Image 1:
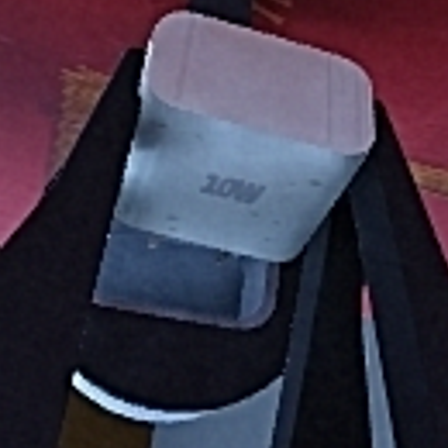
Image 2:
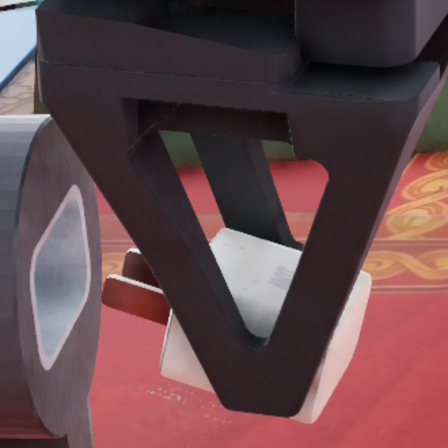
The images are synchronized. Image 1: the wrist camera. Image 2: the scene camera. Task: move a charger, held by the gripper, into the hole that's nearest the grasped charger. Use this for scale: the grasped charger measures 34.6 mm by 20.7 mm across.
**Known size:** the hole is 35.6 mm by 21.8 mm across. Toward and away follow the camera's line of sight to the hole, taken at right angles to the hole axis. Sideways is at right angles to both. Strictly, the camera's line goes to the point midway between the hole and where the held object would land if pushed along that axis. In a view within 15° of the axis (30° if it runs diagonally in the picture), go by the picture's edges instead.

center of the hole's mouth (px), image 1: (180,257)
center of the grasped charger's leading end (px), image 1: (186,244)
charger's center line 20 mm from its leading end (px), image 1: (216,182)
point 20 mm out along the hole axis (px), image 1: (192,229)
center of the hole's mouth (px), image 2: (61,275)
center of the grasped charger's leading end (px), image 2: (114,274)
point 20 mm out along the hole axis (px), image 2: (162,275)
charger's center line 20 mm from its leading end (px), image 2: (212,306)
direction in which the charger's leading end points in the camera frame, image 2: [-0.93, -0.29, 0.23]
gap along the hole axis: 10.6 mm
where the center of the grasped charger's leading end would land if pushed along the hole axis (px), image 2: (61,275)
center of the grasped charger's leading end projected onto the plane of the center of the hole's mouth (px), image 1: (180,258)
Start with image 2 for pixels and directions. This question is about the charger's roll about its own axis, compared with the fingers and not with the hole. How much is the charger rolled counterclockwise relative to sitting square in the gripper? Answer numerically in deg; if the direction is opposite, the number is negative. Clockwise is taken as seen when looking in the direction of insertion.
-1
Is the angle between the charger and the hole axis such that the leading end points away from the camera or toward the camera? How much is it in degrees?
3° toward
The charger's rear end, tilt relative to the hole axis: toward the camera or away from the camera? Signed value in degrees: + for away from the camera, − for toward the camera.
+3
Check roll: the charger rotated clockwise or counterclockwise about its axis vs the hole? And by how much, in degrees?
2° clockwise
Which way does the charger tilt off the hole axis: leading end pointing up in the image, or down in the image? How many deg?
18° up
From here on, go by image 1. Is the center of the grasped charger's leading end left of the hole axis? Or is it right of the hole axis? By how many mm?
0.1 mm right
